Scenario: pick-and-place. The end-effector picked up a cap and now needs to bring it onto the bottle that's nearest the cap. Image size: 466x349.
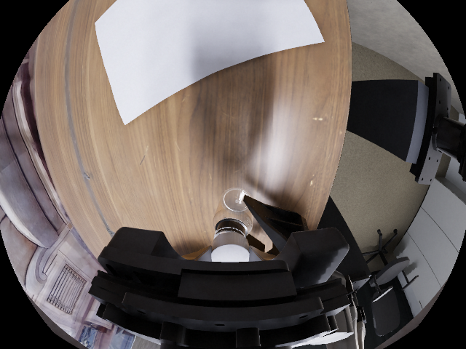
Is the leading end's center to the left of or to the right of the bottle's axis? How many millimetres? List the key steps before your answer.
Leading end at [231, 245], bottle at [229, 242]
Gap along the axis ≈ 4.4 mm
Pushed straight on, it lands at [231, 242]
Its miss has a component of 2.6 px right
Scale that way ≈ 0.97 px/mm
Offset = 2.6 / 0.97 = 2.7 mm
=> 2.7 mm right
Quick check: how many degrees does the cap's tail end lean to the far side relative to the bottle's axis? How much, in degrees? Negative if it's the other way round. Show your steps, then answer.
If it were straight, the cap would be seen about 52° from end-on
It's seen about 43° from end-on
Its tail end leans 52 - 43 = 9° to the near side, so its leading end points to the far side
=> -9
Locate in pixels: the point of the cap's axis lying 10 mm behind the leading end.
[231, 252]
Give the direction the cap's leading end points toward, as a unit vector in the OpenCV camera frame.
[-0.02, -0.32, 0.95]
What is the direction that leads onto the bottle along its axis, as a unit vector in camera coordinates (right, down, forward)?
[0.12, -0.44, 0.89]
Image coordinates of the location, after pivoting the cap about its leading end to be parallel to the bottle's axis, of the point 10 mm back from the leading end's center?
[229, 253]
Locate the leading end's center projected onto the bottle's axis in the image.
[228, 245]
